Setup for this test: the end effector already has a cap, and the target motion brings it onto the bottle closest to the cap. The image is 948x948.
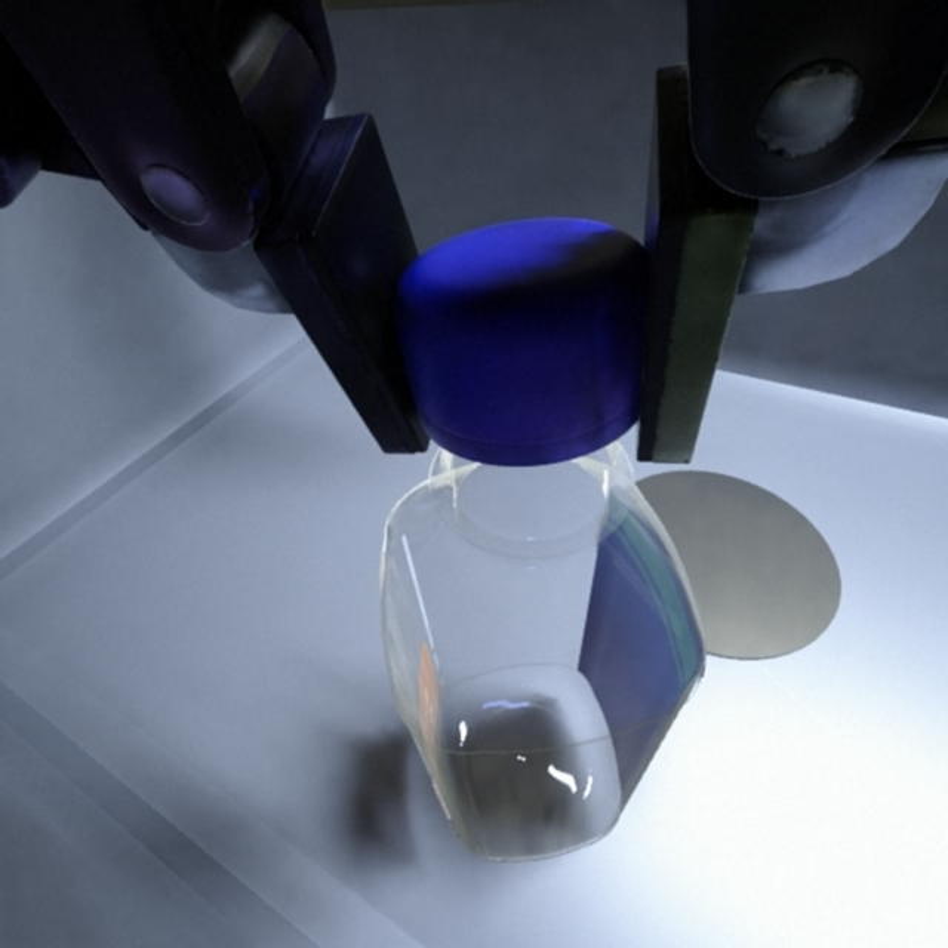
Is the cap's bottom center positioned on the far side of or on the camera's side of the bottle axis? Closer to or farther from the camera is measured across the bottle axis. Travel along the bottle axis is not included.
camera's side
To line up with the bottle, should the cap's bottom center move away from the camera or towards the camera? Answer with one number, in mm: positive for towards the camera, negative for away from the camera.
-2
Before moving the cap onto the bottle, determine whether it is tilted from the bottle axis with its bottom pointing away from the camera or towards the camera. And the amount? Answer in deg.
towards, 4°
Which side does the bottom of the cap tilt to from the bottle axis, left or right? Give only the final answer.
right
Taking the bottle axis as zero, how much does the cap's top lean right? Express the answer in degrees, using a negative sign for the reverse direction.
-5
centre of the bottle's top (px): (530, 463)
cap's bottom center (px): (530, 396)
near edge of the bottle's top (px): (529, 539)
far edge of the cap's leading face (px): (531, 343)
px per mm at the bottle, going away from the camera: 4.4
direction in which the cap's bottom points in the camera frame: [0.15, 0.75, 0.65]
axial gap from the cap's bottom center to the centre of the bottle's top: 15 mm
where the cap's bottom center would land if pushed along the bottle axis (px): (529, 470)
